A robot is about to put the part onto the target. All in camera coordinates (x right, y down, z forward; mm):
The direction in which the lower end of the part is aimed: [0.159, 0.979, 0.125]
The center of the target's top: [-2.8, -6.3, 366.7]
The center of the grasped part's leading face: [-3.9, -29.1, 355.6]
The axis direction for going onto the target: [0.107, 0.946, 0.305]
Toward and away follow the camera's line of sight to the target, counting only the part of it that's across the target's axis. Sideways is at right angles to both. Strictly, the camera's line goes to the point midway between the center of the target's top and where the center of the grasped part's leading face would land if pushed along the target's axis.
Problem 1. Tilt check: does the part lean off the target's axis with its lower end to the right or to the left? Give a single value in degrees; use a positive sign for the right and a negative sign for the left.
3
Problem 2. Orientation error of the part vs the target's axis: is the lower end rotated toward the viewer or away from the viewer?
Toward
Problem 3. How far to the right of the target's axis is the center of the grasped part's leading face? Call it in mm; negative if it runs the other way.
1
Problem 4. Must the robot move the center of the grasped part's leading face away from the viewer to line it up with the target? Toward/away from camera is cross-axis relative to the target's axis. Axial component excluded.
Yes
